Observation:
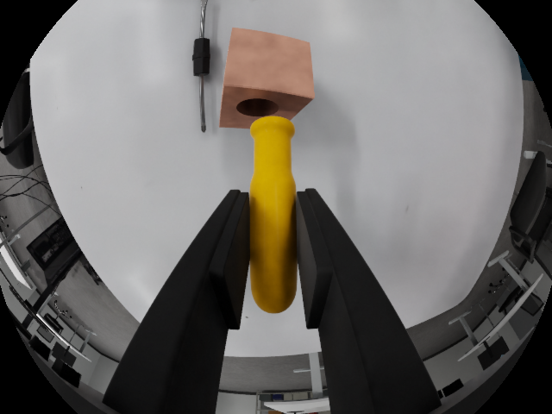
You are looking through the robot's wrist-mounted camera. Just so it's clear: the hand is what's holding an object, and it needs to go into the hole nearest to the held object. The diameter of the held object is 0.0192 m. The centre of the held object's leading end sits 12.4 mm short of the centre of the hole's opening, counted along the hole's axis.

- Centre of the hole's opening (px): (257, 108)
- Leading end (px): (272, 126)
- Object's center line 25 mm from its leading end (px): (272, 181)
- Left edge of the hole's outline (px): (236, 108)
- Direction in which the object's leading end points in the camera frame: [-0.01, -0.99, 0.13]
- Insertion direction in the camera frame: [0.01, -1.00, -0.04]
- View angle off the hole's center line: 63.9 degrees
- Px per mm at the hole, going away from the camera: 0.9
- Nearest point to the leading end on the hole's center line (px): (256, 131)
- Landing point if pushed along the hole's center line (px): (272, 101)
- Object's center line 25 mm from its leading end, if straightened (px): (272, 183)

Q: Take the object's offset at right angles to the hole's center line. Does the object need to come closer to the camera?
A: No.

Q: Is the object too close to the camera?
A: Yes.

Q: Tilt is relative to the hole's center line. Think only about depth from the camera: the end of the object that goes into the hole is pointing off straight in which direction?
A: Away from the camera

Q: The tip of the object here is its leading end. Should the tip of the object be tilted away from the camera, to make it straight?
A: No
